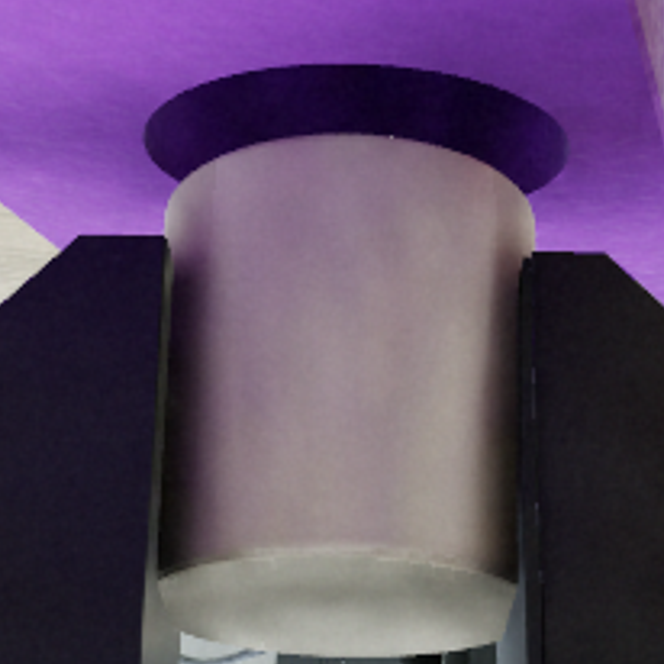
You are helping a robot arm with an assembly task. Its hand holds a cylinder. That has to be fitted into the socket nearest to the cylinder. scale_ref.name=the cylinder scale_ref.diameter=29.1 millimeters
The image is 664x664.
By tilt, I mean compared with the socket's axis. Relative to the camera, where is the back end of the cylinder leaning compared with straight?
Toward the camera

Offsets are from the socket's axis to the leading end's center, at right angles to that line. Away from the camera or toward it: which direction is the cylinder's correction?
Toward the camera.

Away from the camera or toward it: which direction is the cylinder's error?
Away from the camera.

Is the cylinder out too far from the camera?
Yes
